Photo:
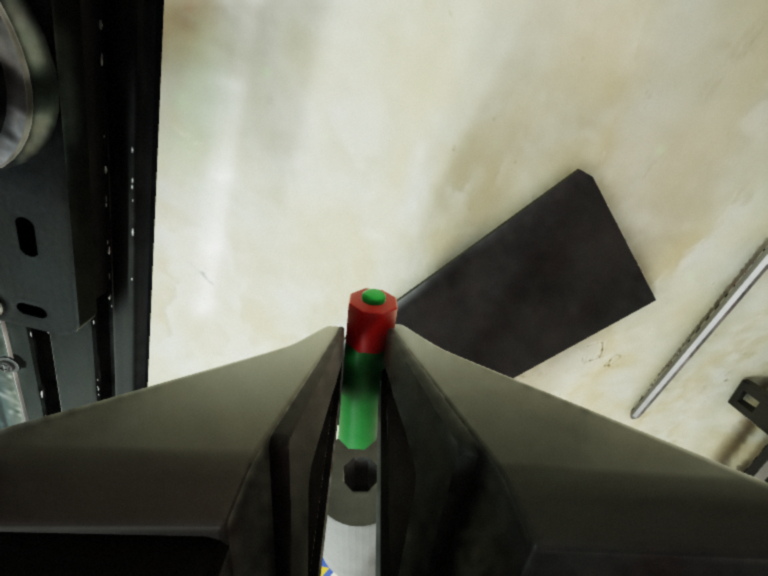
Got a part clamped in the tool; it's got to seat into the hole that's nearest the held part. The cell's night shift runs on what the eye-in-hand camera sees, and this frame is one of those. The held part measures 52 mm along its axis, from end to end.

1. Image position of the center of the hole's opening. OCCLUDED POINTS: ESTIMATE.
(360, 473)
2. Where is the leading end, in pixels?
(357, 433)
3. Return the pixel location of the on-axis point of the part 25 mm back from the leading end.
(364, 375)
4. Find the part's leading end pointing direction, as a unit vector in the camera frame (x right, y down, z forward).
[-0.12, 0.87, 0.47]
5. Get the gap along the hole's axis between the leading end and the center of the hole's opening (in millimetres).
27.3 mm
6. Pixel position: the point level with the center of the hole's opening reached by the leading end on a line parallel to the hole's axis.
(357, 481)
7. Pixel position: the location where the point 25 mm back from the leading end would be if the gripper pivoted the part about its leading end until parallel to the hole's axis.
(357, 376)
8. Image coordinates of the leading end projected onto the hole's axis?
(361, 425)
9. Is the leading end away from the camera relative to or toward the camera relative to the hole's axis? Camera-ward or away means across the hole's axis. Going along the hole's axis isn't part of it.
toward
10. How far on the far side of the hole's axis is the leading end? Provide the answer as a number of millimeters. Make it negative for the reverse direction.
-3.0
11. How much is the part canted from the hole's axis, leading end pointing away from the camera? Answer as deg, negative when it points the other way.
-1
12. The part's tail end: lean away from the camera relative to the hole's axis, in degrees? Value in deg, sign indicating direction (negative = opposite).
+1
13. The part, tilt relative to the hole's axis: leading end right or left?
left
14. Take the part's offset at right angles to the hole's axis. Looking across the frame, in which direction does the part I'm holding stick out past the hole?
To the left.
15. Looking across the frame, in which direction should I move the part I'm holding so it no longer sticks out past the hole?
To the right.
